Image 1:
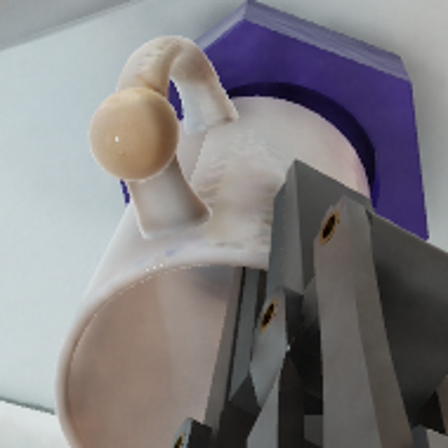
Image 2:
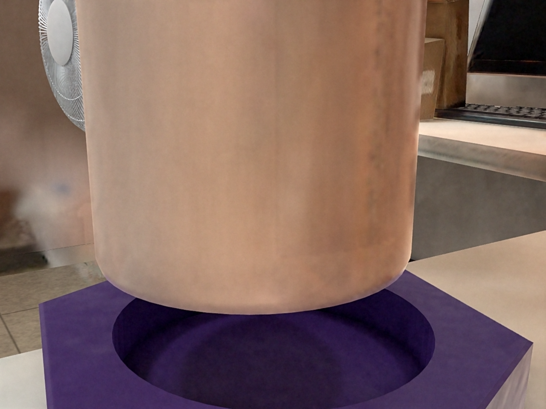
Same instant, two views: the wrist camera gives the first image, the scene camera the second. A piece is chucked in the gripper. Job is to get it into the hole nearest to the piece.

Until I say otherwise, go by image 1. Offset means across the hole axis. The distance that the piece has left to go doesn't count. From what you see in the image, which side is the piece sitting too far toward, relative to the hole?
The left

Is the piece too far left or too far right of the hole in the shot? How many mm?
Left, 5.1 mm

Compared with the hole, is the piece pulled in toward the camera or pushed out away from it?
Pulled in

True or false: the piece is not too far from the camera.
True

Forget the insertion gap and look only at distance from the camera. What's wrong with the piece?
Too close to the camera.
